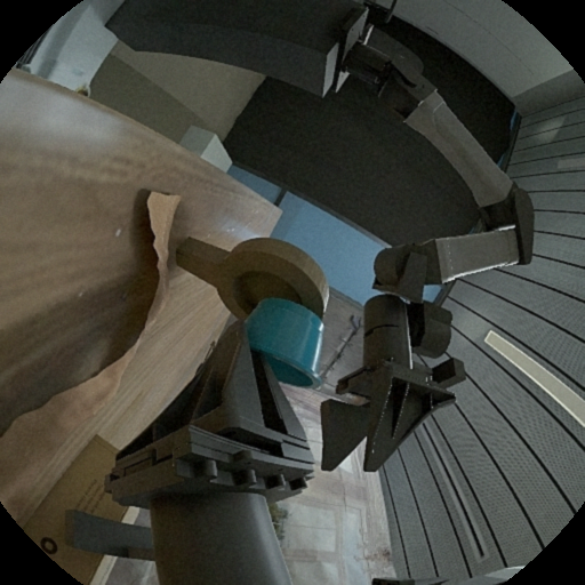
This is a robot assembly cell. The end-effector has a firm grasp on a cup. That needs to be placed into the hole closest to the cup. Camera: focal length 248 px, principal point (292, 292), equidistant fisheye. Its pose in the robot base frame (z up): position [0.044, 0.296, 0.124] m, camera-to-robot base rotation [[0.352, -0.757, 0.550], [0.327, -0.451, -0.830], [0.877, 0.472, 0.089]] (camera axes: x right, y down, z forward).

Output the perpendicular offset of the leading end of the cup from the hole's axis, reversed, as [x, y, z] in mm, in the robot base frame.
[-0.8, -4.1, -22.8]
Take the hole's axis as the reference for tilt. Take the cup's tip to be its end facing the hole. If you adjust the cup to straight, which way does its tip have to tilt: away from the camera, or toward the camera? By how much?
Away from the camera, 13 degrees
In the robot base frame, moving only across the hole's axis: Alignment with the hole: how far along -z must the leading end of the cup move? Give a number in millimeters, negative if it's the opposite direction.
+23
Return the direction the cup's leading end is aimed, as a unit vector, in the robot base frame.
[1.00, 0.04, -0.02]
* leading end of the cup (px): (290, 318)
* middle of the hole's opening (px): (266, 300)
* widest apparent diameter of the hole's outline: 76 px
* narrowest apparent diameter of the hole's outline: 49 px
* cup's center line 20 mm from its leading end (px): (280, 341)
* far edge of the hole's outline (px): (258, 321)
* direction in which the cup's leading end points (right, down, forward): [0.34, -0.79, 0.51]
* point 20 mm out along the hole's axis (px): (256, 319)
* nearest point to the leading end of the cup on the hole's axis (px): (262, 308)
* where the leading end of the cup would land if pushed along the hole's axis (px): (293, 311)
